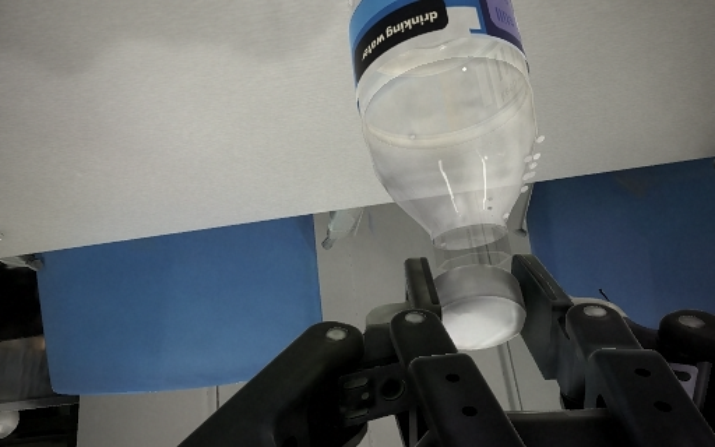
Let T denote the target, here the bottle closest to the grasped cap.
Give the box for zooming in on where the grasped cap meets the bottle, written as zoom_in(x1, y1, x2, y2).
zoom_in(380, 180, 570, 370)
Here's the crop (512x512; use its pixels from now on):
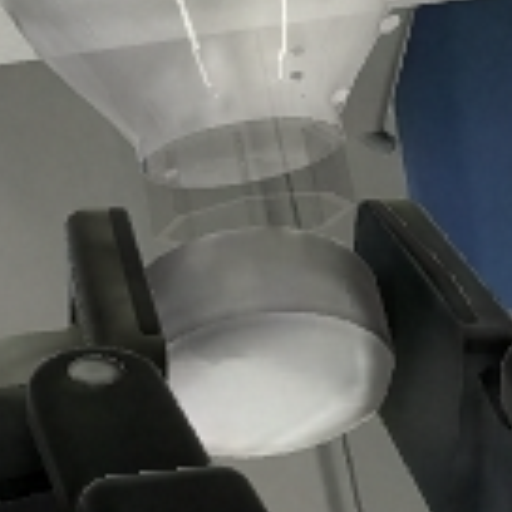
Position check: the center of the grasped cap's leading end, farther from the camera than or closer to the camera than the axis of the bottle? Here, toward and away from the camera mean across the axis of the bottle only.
closer
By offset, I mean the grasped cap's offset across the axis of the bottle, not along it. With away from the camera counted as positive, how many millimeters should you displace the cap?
5 mm
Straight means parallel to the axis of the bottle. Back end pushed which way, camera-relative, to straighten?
Away from the camera.
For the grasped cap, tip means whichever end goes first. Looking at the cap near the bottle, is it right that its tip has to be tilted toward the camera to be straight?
Yes
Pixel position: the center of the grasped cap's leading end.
(245, 303)
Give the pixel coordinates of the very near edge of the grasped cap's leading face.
(229, 225)
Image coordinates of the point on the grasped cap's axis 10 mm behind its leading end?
(259, 376)
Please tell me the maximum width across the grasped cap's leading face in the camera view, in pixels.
261 px
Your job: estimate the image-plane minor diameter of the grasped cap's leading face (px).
149 px
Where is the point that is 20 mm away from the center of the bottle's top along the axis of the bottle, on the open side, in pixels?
(286, 387)
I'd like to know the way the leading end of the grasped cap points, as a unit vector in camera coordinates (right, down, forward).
[-0.01, -0.73, 0.69]
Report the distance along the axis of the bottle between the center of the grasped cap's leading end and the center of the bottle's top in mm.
11 mm
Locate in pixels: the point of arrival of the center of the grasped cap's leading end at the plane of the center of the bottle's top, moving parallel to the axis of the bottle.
(229, 216)
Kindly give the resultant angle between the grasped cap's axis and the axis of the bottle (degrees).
23°
